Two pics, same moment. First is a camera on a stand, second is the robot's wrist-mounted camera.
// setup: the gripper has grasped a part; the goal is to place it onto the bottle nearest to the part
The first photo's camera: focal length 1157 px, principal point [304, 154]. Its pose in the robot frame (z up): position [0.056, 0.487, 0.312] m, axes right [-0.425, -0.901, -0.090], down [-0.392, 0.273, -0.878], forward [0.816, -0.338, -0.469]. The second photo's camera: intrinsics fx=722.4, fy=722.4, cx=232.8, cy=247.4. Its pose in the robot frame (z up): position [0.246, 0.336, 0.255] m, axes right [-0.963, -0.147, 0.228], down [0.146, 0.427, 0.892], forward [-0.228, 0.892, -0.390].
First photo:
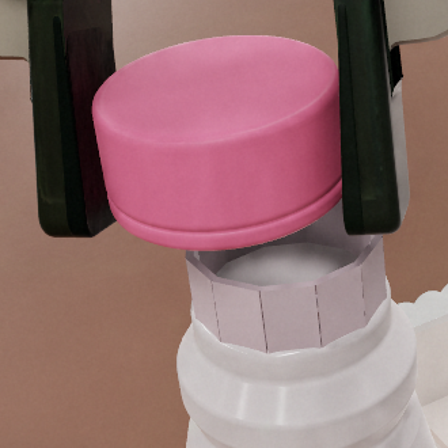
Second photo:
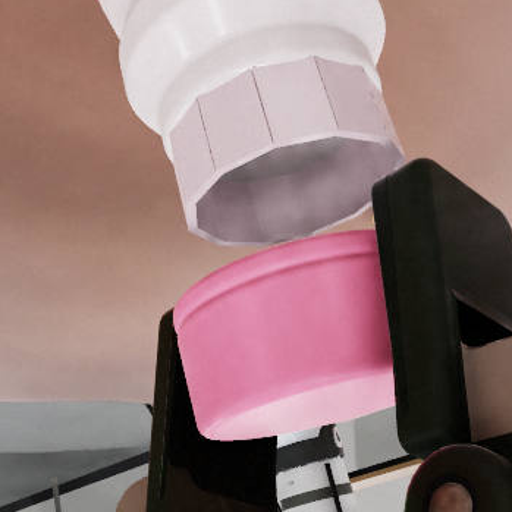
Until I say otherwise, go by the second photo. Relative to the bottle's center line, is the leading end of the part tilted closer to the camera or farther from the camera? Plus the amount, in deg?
1 degree closer

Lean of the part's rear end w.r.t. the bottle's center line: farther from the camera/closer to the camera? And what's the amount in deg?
1 degree farther

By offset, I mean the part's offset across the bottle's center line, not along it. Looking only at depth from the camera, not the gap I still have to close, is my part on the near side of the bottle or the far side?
It's on the far side.

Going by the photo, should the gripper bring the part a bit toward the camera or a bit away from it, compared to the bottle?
A bit toward the camera, 7.1 mm.

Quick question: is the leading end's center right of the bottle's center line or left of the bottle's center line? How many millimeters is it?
3.3 mm left
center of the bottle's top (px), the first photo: [283, 233]
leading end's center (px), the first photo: [231, 187]
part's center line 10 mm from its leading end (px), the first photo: [223, 132]
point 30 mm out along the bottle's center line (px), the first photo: [264, 71]
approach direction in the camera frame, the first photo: [0.09, 0.88, 0.47]
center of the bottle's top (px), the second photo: [294, 195]
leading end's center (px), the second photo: [298, 284]
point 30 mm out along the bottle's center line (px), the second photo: [353, 390]
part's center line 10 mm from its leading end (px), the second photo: [315, 347]
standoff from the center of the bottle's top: 11.2 mm
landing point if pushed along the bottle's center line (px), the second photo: [280, 220]
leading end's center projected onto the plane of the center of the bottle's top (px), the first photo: [239, 245]

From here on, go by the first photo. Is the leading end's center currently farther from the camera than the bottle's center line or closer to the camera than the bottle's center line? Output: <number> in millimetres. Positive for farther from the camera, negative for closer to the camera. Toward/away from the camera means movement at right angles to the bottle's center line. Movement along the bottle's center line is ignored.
-2.0
